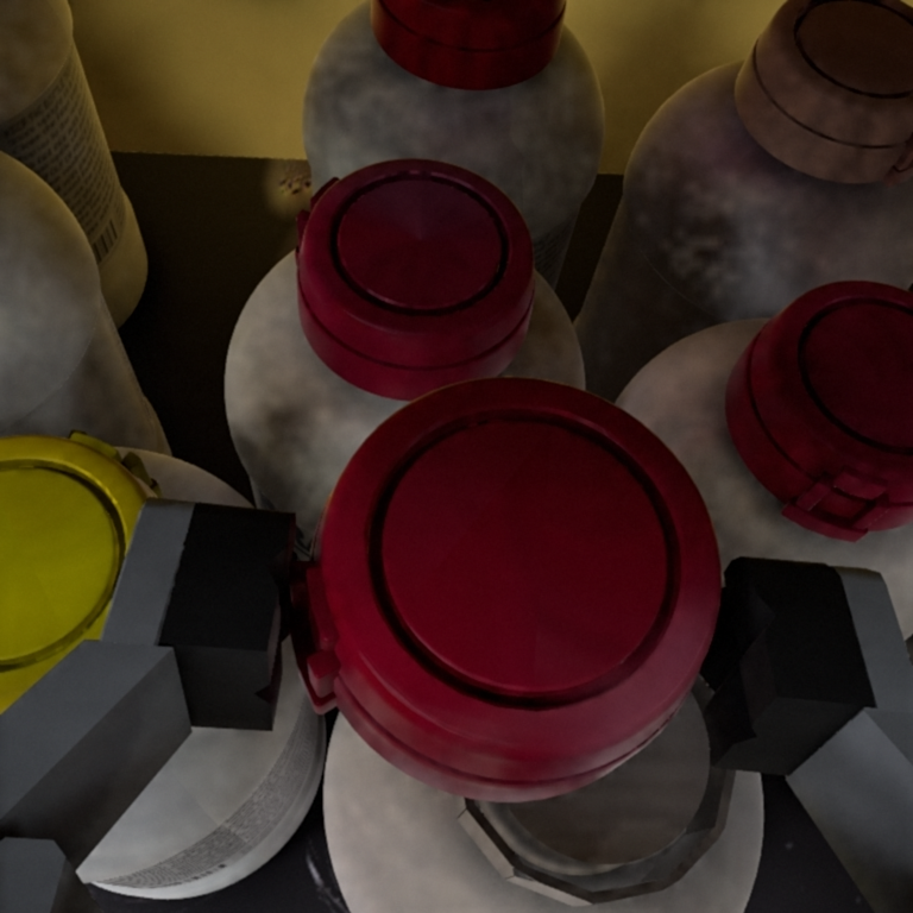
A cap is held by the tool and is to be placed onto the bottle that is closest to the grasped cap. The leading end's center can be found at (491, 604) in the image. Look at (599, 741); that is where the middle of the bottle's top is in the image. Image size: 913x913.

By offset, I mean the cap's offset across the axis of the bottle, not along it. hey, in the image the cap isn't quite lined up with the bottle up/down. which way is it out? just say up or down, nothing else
up
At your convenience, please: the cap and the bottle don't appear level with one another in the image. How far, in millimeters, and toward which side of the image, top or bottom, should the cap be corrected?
Toward the bottom, 10.6 mm
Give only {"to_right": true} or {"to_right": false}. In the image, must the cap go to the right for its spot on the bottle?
{"to_right": true}
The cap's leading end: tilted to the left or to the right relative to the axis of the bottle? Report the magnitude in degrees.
1° left
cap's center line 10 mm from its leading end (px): (503, 575)
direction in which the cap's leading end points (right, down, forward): [-0.10, 0.44, 0.89]
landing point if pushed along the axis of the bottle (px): (467, 661)
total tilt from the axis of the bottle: 1°
